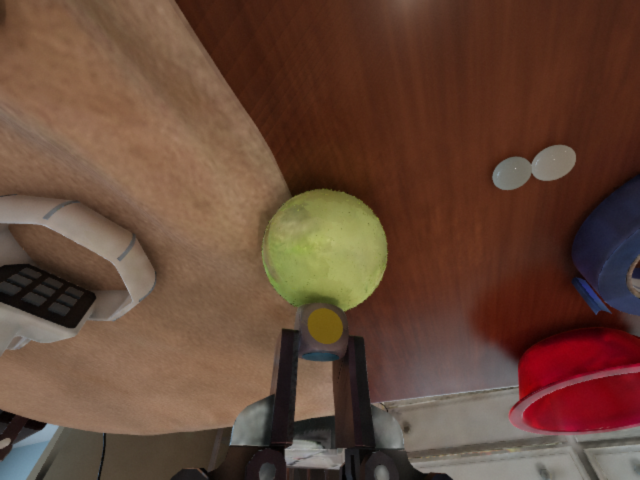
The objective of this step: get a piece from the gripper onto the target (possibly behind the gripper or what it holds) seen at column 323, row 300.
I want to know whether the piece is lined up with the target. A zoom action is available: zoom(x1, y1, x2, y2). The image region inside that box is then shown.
zoom(280, 270, 390, 380)
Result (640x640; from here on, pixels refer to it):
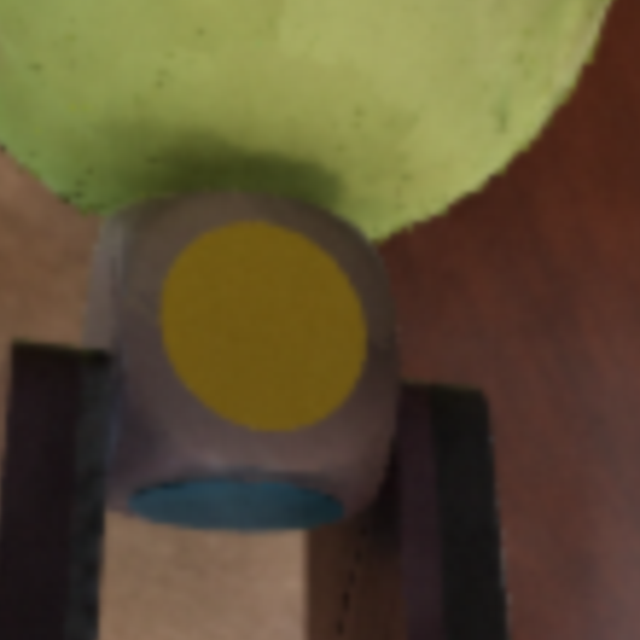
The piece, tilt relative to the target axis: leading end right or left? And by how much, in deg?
0 deg
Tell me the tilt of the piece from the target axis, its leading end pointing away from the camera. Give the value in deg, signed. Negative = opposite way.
-15
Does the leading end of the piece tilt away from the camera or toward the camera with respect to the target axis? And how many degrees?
15 deg toward
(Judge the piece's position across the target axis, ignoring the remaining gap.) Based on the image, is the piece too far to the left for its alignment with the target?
Yes
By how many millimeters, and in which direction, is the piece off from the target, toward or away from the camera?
2.7 mm away from the camera
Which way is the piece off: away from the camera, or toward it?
away
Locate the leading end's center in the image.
(228, 235)
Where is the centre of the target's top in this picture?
(253, 178)
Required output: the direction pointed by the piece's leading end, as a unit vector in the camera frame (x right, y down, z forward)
[0.02, -0.82, 0.57]
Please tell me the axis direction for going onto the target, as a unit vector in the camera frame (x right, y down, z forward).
[0.02, -0.65, 0.76]
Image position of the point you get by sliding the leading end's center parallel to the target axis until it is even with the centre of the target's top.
(229, 200)
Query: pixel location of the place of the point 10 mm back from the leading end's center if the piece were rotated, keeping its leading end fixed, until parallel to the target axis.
(225, 352)
